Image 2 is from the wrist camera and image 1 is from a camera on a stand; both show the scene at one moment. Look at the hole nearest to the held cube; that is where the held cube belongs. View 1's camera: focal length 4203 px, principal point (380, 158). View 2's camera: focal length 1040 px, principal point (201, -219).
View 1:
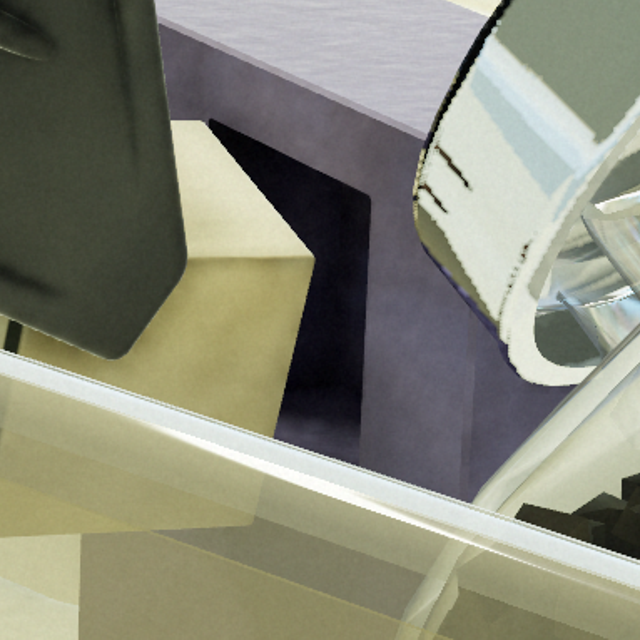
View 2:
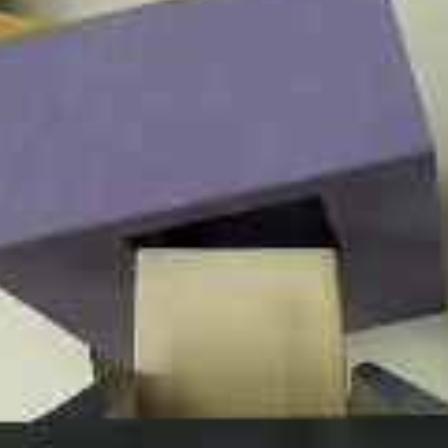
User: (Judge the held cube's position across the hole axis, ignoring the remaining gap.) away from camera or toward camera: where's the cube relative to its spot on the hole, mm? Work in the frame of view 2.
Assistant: away from camera, 1.7 mm
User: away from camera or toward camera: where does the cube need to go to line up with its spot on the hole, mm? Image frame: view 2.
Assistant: toward camera, 1.7 mm
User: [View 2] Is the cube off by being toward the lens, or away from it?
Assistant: Away from the lens, 1.7 mm.
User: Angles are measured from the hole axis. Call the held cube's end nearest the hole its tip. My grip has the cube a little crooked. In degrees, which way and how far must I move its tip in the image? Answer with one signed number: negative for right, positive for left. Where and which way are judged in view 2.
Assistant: 8°
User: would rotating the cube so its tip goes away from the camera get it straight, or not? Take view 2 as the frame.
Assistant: no
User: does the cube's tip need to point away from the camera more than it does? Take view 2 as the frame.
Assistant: no
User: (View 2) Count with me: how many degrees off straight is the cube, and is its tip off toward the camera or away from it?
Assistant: 4 degrees, away from the camera.
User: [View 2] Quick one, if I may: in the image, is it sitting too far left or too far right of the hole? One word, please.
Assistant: left
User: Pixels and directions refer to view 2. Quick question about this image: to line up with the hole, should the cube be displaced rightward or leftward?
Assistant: It should be displaced rightward.
